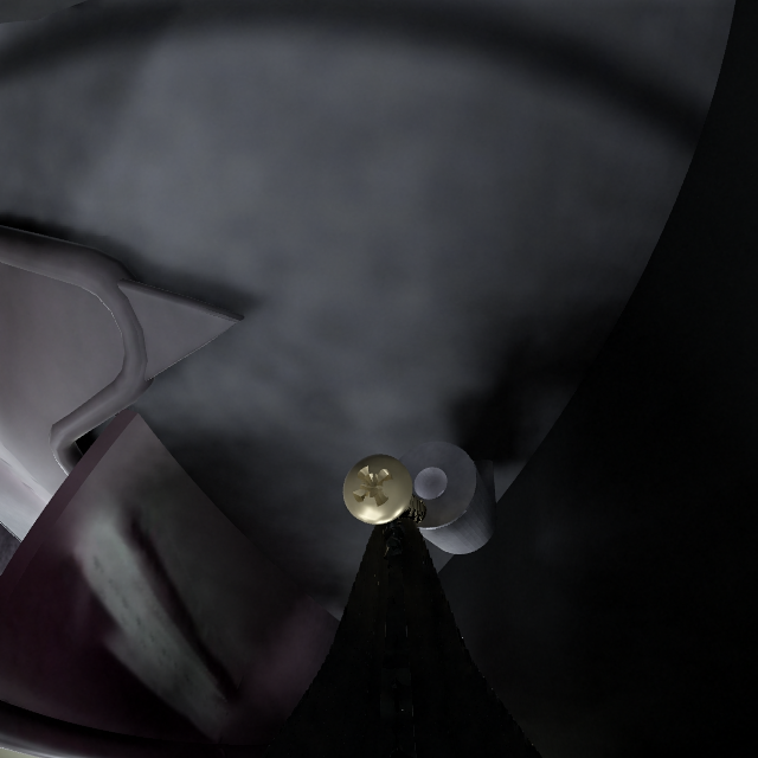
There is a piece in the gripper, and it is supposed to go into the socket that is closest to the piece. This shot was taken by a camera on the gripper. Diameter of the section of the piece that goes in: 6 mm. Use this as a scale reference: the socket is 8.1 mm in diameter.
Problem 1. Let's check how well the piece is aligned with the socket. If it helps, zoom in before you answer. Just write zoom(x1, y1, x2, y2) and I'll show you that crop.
zoom(290, 410, 480, 600)
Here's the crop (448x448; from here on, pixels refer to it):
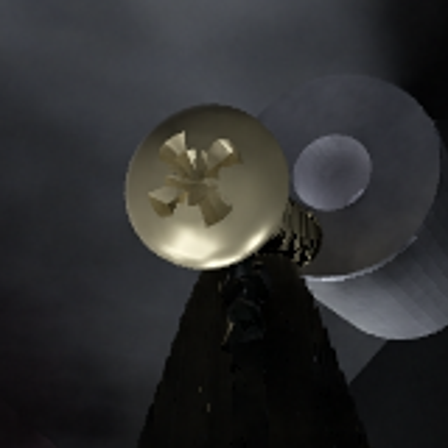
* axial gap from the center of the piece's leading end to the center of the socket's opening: 2.2 mm
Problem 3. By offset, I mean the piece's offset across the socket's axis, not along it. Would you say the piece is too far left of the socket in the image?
Yes
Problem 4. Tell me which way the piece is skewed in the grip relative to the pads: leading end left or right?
right
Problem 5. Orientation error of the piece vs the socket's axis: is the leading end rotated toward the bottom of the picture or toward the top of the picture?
up
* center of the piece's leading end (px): [292, 237]
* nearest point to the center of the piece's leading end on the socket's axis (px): [325, 164]
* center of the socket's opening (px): [331, 172]
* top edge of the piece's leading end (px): [290, 207]
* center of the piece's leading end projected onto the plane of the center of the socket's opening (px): [299, 243]
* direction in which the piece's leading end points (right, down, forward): [0.33, 0.45, 0.83]
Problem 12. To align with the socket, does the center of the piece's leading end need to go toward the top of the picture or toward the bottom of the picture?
up
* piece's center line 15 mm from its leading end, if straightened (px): [234, 187]
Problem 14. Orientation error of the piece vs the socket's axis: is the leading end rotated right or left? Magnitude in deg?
left, 4°
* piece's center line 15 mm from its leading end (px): [246, 210]
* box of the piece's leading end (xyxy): [262, 207, 323, 268]
